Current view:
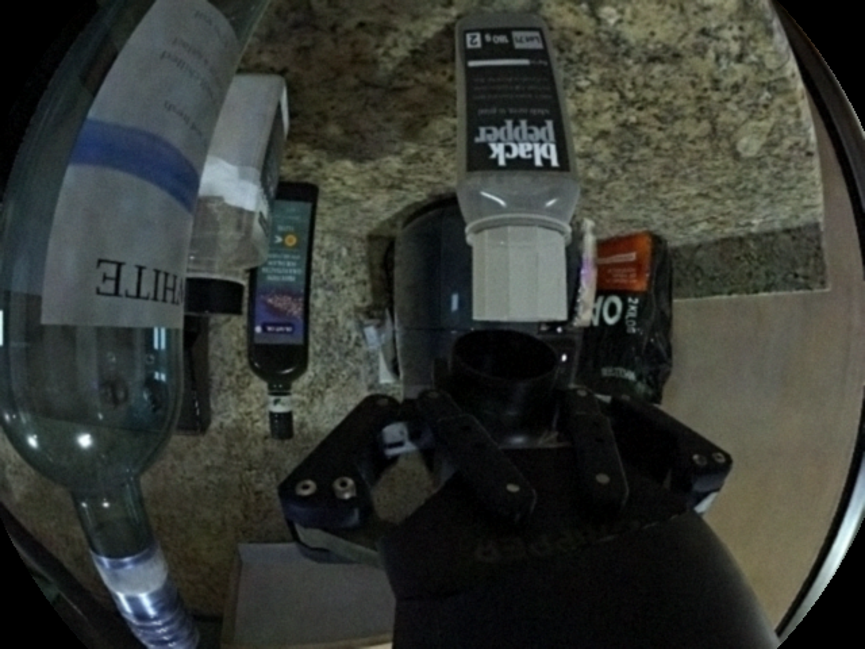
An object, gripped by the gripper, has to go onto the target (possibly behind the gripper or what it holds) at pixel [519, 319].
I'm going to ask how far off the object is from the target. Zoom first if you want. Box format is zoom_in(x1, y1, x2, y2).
zoom_in(350, 250, 590, 490)
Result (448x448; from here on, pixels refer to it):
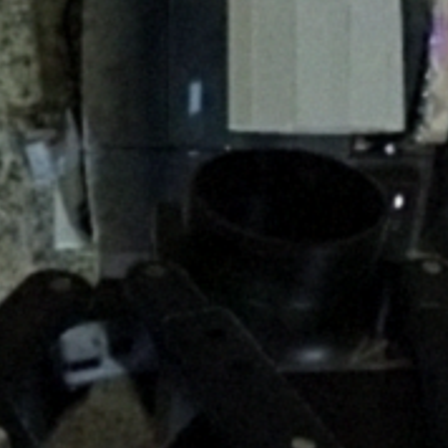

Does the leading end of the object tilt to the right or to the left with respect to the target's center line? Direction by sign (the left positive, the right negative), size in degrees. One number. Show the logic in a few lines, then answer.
Leading end at (291, 188)
30 mm back along its center line: (273, 294)
If it were straight, that would be at (286, 319)
The difference has a component of 15.7 px to the left
At about 4.16 px/mm, that's 15.7 / 4.16 = 3.8 mm
Its rear end leans asin(3.8 / 30) = 7° that way, so its leading end points to the right
Answer: -7

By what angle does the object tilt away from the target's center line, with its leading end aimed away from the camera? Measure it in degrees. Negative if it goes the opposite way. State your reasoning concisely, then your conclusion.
If it were straight, the object would be seen about 93° from end-on
It's seen about 118° from end-on
Its rear end leans 118 - 93 = 25° further from the camera, so its leading end points nearer to the camera
Answer: -25

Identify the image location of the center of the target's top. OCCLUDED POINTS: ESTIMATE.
(314, 129)

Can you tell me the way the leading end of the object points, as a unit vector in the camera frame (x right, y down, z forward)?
[0.03, -0.91, -0.41]

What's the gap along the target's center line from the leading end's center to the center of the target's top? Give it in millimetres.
13.4 mm

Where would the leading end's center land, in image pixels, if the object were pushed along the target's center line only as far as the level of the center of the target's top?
(292, 128)
